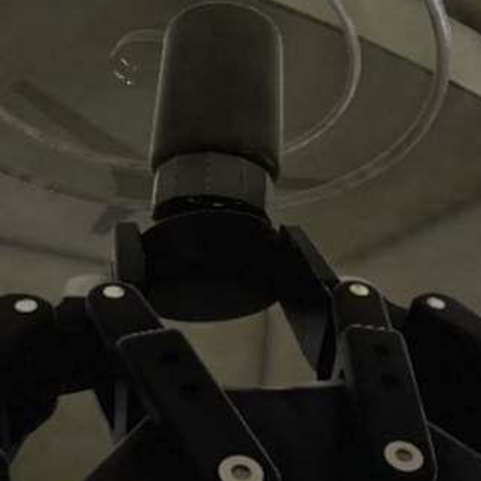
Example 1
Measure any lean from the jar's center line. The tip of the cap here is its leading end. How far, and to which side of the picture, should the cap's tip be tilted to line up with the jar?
8.6° to the right
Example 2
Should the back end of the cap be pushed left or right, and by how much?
Left, 8.6°
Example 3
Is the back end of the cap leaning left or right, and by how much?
Right, 8.6°
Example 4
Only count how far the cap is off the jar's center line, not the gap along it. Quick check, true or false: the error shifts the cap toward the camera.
True
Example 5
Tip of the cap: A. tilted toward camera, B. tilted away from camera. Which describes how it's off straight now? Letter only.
B
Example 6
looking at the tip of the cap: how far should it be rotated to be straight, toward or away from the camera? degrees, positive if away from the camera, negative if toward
-6.3°
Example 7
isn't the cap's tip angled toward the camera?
no
